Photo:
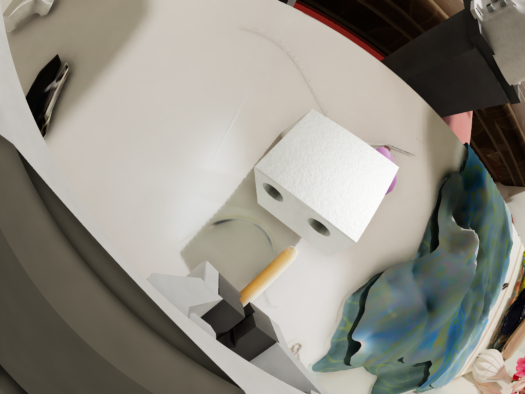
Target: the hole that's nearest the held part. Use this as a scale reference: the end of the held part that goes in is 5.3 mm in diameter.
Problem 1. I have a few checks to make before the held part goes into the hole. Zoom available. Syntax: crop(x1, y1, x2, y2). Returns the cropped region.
crop(200, 170, 360, 330)
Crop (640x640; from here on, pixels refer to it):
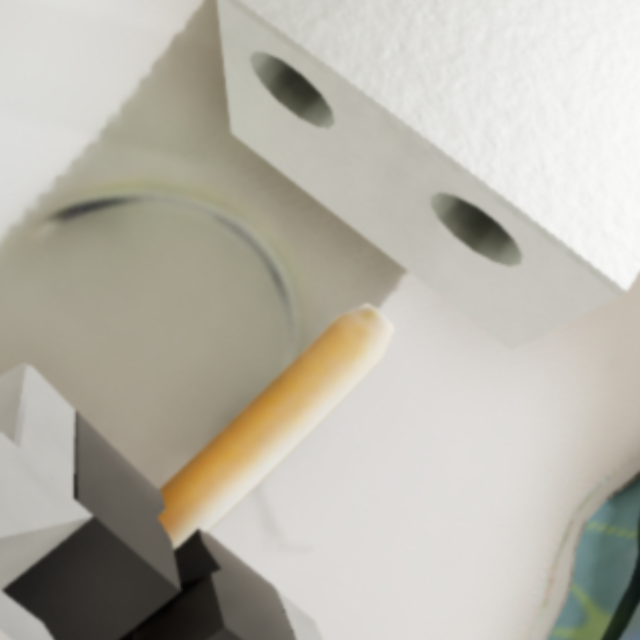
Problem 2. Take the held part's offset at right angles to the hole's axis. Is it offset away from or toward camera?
Toward
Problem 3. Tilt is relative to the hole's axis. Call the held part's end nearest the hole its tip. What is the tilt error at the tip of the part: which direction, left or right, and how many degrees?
Right, 5°
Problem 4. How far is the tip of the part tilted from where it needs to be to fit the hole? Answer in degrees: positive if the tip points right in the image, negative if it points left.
+5°
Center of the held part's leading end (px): [380, 317]
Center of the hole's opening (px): [475, 230]
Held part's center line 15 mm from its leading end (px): [249, 447]
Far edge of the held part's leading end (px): [377, 321]
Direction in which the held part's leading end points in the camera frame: [0.71, -0.66, 0.26]
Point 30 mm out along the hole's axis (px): [254, 504]
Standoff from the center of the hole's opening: 12 mm
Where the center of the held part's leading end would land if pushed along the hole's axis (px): [462, 210]
